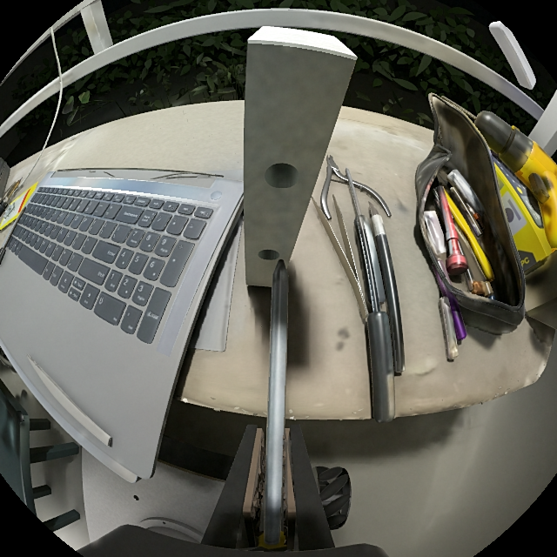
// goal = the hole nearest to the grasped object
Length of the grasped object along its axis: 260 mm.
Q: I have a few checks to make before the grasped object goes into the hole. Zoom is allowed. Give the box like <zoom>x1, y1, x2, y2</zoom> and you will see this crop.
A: <zoom>220, 210, 320, 310</zoom>
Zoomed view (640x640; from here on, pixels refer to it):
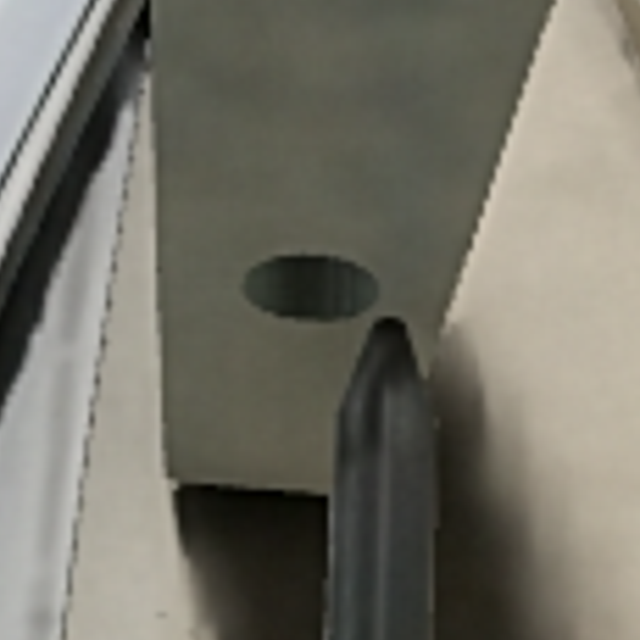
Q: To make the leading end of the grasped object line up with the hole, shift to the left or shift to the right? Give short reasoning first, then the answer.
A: Leading end at [388, 315], hole at [310, 289]
Gap along the axis ≈ 0.8 mm
Pushed straight in, it lands at [388, 307]
Its miss has a component of 78.8 px to the right
Scale that way ≈ 12.77 px/mm
Offset = 78.8 / 12.77 = 6.2 mm
Final answer: Left
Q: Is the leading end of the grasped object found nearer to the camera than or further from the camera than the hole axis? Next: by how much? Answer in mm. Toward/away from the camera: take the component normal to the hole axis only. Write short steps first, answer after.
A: Leading end at [388, 315], hole at [310, 289]
Gap along the axis ≈ 0.8 mm
Pushed straight in, it lands at [388, 307]
Its miss has a component of 13.4 px further from the camera
Scale that way ≈ 6.07 px/mm
Offset = 13.4 / 6.07 = 2.2 mm
Final answer: 2.2 mm further
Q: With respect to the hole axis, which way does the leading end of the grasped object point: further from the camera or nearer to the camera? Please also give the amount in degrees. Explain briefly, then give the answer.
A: Leading end at [388, 315]
20 mm back along its center line: [381, 557]
If it were straight, that would be at [378, 556]
The difference has a component of 0.2 px further from the camera
At about 4.35 px/mm, that's 0.2 / 4.35 = 0.0 mm
Its back end leans asin(0.0 / 20) = 0° that way
Final answer: 0 deg
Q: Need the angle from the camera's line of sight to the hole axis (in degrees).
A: 61
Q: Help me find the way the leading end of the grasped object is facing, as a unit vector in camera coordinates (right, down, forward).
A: [0.03, -0.92, 0.39]
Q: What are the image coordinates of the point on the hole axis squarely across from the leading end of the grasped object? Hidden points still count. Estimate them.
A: [310, 298]
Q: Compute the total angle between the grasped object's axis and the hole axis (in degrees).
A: 1
